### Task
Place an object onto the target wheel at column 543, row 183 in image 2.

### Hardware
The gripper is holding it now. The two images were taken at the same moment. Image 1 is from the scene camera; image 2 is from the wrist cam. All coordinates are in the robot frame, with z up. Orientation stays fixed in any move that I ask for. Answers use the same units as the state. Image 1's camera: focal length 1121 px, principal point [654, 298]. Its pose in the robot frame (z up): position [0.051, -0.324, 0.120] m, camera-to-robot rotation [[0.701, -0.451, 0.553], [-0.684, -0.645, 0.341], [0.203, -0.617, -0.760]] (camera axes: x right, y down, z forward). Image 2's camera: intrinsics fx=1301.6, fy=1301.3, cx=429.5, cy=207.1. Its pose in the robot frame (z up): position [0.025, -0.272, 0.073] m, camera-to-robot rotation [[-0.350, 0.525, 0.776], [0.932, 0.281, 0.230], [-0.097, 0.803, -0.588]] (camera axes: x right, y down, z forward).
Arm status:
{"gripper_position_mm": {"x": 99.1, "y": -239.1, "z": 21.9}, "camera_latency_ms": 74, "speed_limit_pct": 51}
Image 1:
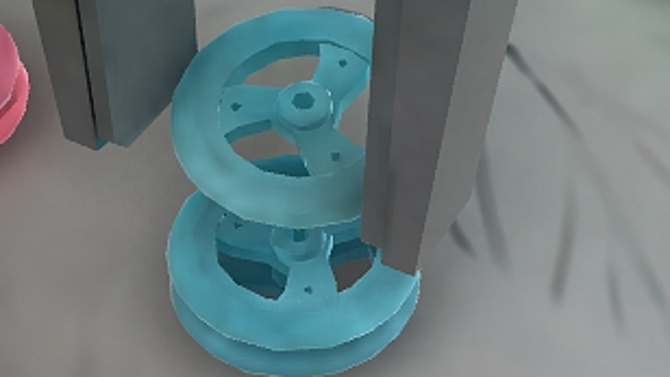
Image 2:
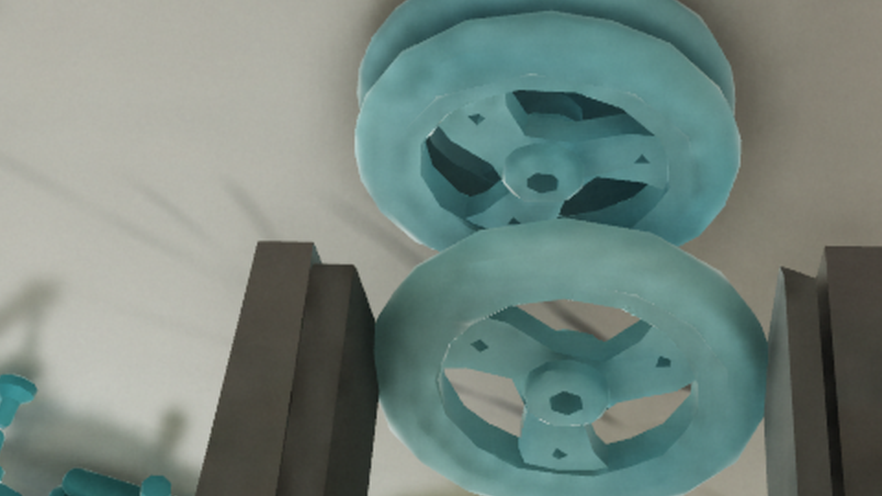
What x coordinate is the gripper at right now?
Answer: 99.1
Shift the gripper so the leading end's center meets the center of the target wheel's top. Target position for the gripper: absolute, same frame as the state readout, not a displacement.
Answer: {"x": 93.5, "y": -244.4, "z": 10.7}
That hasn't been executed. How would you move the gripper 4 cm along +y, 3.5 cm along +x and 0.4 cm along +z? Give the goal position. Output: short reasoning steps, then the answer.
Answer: Now at {"x": 99.1, "y": -239.1, "z": 21.9}
Move by {"x": 35.0, "y": 40.0, "z": 4.0}
x: 99.1 + 35.0 = 134.1
y: -239.1 + 40.0 = -199.1
z: 21.9 + 4.0 = 25.9
Answer: {"x": 134.1, "y": -199.1, "z": 25.9}
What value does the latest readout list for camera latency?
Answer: 74 ms
